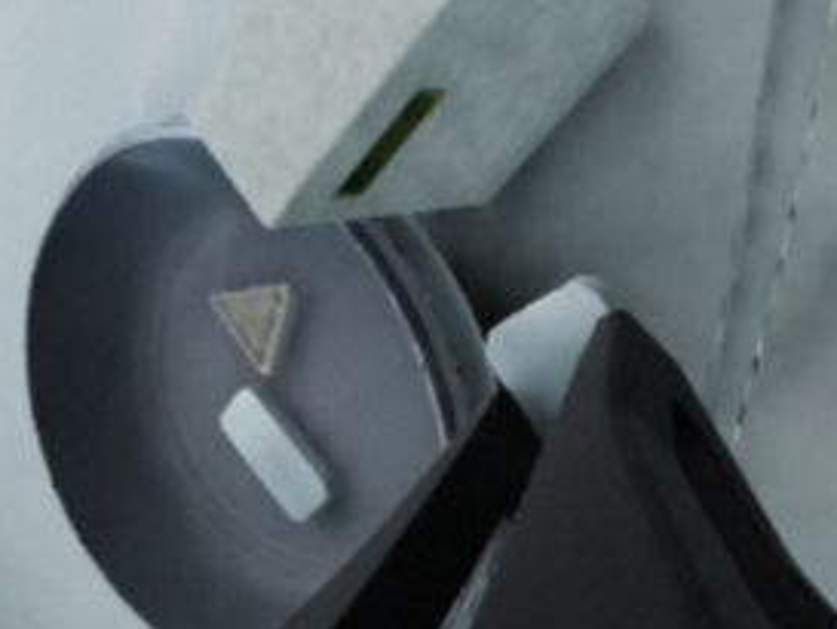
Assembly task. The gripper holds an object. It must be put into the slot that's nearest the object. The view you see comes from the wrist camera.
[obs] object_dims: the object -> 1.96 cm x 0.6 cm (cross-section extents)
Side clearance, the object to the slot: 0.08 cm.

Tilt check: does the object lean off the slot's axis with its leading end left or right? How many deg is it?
11° right
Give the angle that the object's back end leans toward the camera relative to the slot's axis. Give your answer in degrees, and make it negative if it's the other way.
-11
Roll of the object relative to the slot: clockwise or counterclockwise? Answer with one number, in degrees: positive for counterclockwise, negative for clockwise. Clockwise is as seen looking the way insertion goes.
1
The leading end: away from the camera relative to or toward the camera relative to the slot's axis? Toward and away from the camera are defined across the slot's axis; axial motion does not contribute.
toward
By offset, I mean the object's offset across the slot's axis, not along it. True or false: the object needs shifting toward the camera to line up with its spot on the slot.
False
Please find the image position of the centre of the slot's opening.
(388, 144)
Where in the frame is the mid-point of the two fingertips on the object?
(581, 381)
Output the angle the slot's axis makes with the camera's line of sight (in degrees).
67
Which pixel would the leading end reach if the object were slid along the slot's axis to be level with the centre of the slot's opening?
(383, 132)
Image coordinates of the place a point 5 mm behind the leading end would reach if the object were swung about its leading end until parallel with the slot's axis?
(559, 329)
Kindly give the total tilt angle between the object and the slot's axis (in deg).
15
